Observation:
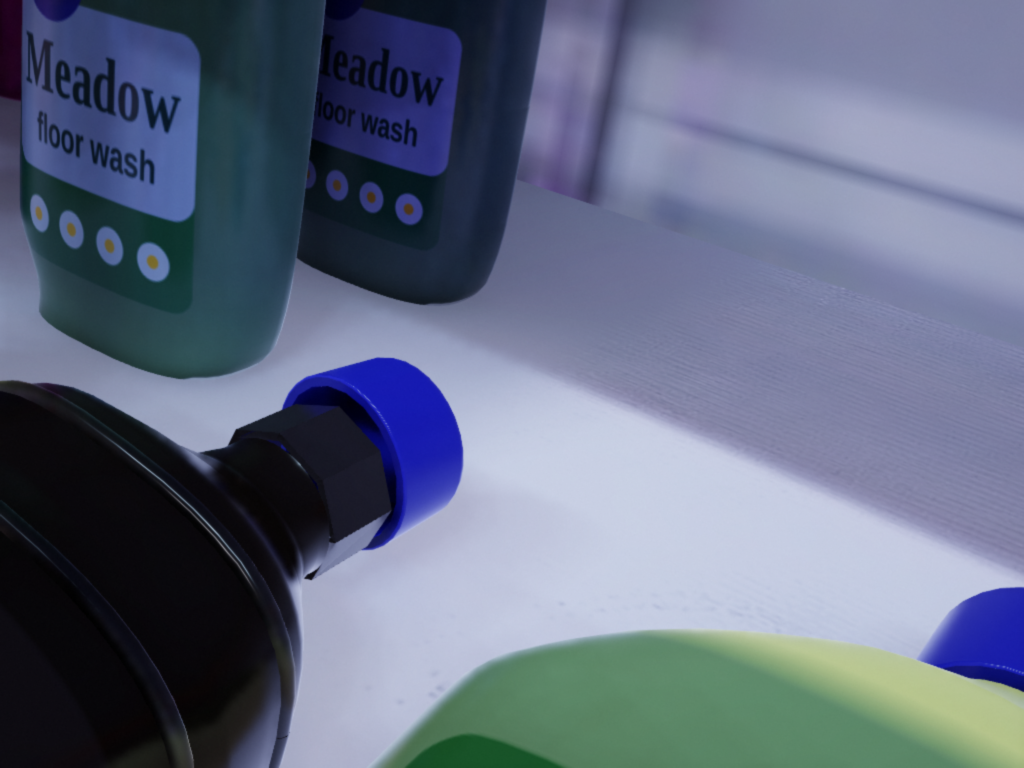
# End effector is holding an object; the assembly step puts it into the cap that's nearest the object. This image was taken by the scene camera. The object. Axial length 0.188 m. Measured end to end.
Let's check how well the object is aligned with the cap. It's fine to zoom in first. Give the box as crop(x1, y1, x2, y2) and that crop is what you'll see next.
crop(0, 168, 600, 768)
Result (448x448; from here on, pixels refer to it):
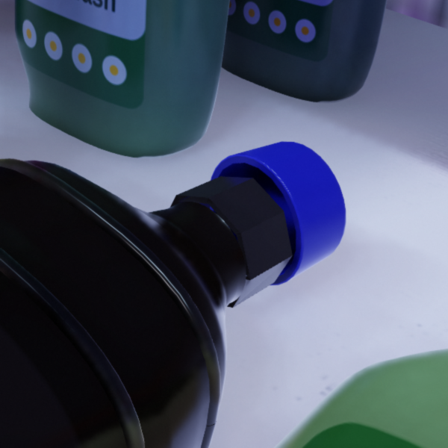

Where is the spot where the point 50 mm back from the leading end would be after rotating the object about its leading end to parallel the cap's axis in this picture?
[45, 317]

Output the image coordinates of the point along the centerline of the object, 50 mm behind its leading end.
[57, 325]

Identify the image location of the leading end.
[247, 229]

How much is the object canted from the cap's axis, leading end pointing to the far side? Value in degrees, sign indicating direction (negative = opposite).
4

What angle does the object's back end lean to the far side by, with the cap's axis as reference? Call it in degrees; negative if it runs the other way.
-4

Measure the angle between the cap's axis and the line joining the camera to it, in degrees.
53°

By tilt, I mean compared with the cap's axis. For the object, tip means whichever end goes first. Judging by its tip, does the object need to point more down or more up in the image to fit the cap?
down

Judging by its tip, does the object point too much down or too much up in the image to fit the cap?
up

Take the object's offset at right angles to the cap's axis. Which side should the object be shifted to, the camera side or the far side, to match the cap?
The far side, 2 mm.

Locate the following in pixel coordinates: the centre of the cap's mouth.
[252, 221]

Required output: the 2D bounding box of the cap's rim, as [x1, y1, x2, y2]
[212, 162, 295, 278]

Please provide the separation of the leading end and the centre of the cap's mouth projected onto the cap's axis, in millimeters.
4 mm
